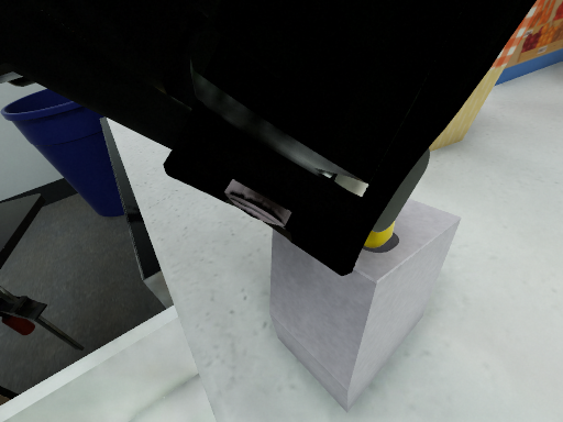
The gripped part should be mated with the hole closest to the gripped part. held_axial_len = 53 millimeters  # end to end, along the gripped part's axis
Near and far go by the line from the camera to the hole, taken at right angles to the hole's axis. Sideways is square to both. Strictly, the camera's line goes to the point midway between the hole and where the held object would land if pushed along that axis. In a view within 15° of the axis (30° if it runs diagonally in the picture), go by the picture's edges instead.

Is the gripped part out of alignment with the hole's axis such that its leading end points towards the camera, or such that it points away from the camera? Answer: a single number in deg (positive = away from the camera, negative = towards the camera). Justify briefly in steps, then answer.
Leading end at (368, 236)
10 mm back along its center line: (372, 208)
If it were straight, that would be at (374, 207)
The difference has a component of 1.9 px towards the camera
At about 1.47 px/mm, that's 1.9 / 1.47 = 1.3 mm
Its rear end leans asin(1.3 / 10) = 7° that way, so its leading end points away from the camera
Answer: 7

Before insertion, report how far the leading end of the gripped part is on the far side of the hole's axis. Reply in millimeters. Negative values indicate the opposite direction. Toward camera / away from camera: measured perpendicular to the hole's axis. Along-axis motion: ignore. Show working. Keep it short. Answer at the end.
Leading end at (368, 236), hole at (370, 235)
Gap along the axis ≈ 0.4 mm
Pushed straight in, it lands at (367, 238)
Its miss has a component of 3.4 px towards the camera
Scale that way ≈ 1.65 px/mm
Offset = 3.4 / 1.65 = 2.1 mm
Answer: -2.1
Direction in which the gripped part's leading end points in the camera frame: [0.05, 0.84, 0.54]
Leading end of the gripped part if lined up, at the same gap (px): (370, 234)
